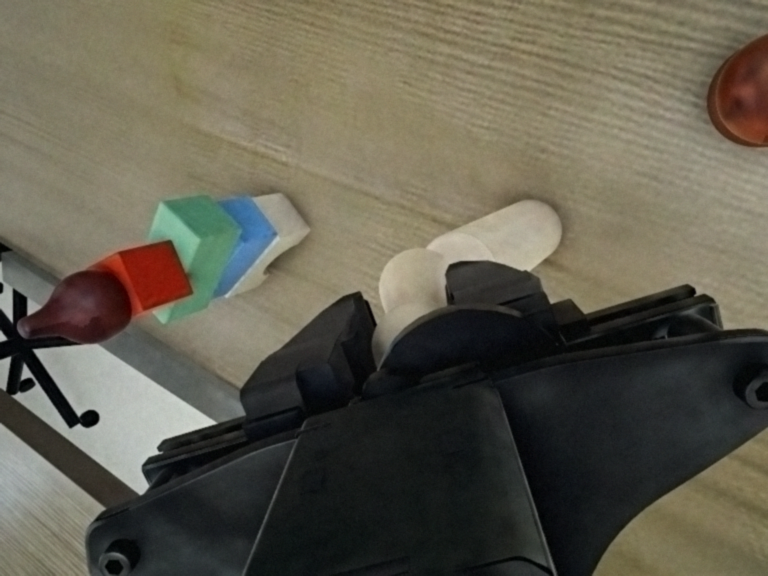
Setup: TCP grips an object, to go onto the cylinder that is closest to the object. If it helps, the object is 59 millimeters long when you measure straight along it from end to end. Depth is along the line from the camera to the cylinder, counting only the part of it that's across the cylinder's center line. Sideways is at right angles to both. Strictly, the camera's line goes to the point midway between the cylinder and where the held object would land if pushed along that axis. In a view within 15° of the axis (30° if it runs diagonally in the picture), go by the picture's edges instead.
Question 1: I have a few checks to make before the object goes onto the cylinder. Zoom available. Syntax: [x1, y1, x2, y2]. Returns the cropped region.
[300, 180, 570, 450]
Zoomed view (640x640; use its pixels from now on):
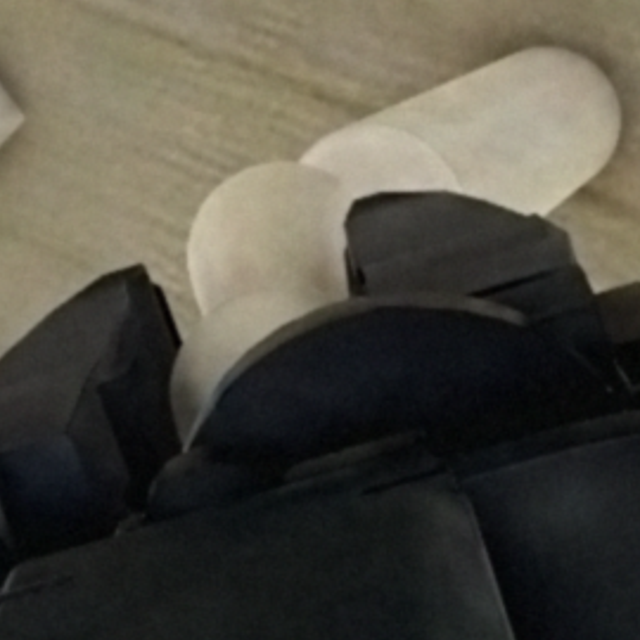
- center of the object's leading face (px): [283, 253]
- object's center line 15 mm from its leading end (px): [283, 288]
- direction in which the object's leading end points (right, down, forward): [0.06, -0.27, 0.96]
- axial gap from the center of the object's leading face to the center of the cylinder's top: 29.0 mm
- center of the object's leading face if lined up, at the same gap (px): [280, 279]
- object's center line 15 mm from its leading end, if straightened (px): [226, 286]
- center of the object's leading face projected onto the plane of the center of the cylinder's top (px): [372, 202]

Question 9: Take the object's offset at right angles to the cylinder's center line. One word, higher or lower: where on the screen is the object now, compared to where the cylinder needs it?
higher

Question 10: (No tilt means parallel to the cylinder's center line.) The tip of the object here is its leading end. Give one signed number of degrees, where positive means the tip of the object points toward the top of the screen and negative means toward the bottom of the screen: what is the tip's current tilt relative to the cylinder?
14

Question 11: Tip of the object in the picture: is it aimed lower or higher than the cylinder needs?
higher

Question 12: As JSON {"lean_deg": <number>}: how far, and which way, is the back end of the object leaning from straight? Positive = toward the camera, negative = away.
{"lean_deg": 23}

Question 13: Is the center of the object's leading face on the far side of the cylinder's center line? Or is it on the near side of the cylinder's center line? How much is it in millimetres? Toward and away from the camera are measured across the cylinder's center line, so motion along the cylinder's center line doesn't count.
2.3 mm to the near side

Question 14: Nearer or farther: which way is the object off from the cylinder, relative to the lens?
Nearer
